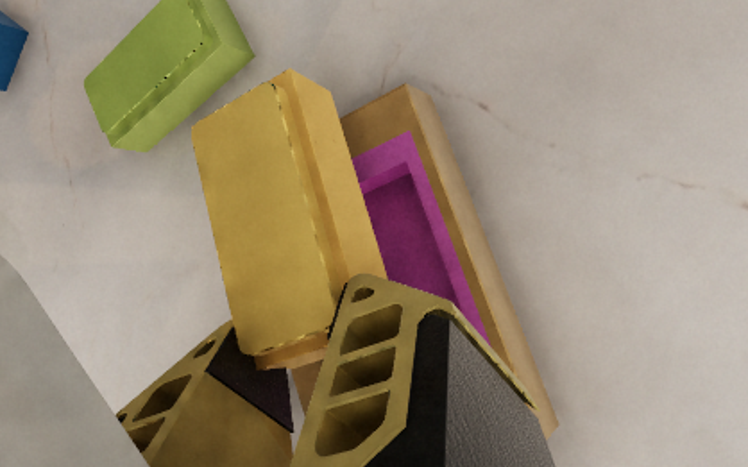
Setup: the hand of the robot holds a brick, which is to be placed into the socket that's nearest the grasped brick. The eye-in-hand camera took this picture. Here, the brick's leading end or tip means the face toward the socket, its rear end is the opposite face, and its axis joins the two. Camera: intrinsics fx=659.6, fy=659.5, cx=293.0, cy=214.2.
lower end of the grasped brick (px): (311, 227)
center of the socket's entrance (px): (392, 291)
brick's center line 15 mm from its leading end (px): (278, 220)
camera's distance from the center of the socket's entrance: 19.3 cm
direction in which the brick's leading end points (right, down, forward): [0.55, 0.14, 0.83]
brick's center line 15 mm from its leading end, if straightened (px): (279, 226)
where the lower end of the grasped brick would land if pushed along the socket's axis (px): (367, 229)
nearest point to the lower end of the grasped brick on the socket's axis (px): (339, 300)

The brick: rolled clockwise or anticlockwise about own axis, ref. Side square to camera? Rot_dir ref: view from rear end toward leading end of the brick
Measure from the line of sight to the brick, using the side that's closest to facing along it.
anticlockwise

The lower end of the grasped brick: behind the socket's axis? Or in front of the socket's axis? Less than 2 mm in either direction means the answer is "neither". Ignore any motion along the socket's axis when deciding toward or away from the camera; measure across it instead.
behind

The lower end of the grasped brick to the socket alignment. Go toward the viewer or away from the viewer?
toward

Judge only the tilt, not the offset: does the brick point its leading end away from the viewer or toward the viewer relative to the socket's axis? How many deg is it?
0°
